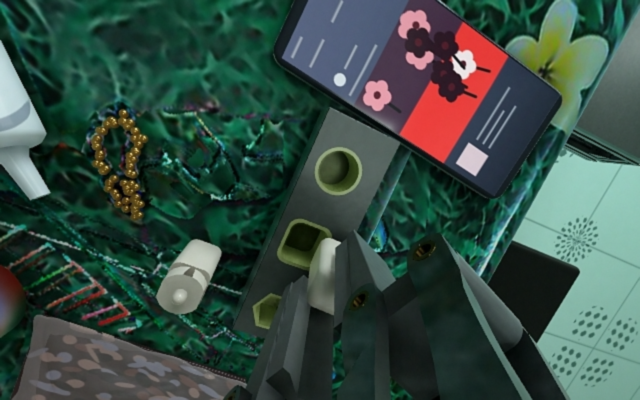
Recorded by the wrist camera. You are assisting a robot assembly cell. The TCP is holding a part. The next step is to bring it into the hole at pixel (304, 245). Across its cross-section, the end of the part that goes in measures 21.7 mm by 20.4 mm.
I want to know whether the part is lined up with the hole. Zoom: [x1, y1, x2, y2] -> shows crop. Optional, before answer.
[220, 190, 370, 340]
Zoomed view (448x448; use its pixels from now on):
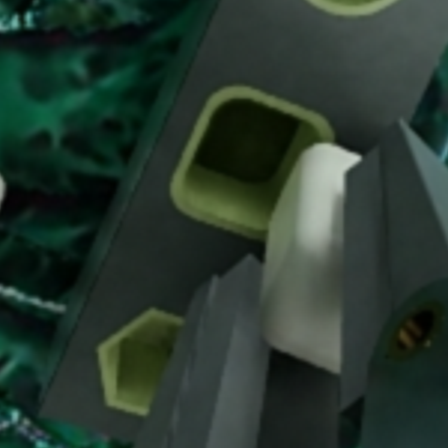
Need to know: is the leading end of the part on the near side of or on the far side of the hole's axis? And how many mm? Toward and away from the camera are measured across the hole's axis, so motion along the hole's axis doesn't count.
11.6 mm to the far side
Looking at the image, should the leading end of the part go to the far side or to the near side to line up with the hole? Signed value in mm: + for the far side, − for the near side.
-11.6
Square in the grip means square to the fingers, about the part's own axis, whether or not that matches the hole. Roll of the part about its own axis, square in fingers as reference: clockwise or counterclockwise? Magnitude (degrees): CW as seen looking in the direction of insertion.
23° counterclockwise
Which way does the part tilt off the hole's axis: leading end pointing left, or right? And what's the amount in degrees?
9° right
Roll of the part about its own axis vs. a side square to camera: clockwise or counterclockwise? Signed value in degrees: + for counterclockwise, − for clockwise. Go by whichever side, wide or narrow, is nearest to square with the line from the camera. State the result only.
-28
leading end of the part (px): (335, 207)
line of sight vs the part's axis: 26°
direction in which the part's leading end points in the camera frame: [0.01, -0.25, 0.97]
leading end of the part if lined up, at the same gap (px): (254, 172)
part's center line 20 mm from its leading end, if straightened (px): (358, 261)
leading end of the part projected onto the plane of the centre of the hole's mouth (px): (332, 199)
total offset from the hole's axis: 16.5 mm
